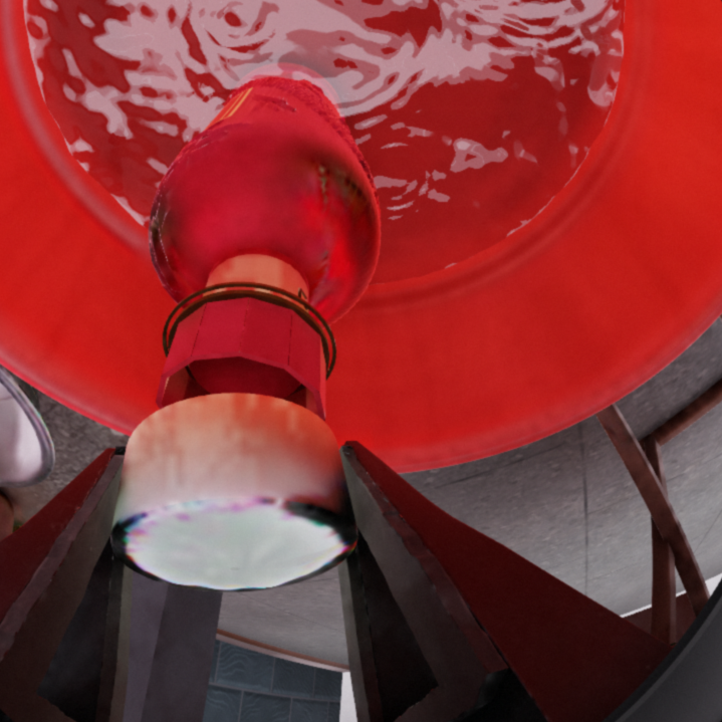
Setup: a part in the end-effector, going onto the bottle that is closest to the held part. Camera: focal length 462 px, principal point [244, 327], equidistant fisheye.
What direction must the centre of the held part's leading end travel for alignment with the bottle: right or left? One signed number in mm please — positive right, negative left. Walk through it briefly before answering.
Leading end at [232, 461], bottle at [239, 412]
Gap along the axis ≈ 13.7 mm
Pushed straight on, it lands at [240, 412]
Its miss has a component of 0.7 px right
Scale that way ≈ 4.29 px/mm
Offset = 0.7 / 4.29 = 0.2 mm
Answer: -0.2
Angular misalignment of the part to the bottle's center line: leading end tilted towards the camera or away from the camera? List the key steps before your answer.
If it were straight, the part would be seen about 59° from end-on
It's seen about 56° from end-on
Its tail end leans 59 - 56 = 3° towards the camera, so its leading end points away from the camera
Answer: away
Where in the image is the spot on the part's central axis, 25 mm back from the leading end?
[234, 570]
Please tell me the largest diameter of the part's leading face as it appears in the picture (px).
211 px
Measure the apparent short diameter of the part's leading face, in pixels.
120 px
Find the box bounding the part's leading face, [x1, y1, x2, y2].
[126, 390, 337, 510]
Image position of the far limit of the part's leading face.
[225, 510]
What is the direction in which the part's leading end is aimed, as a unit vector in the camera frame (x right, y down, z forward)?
[-0.03, -0.64, 0.77]
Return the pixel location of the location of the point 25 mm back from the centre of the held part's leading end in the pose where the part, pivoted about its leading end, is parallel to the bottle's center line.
[214, 571]
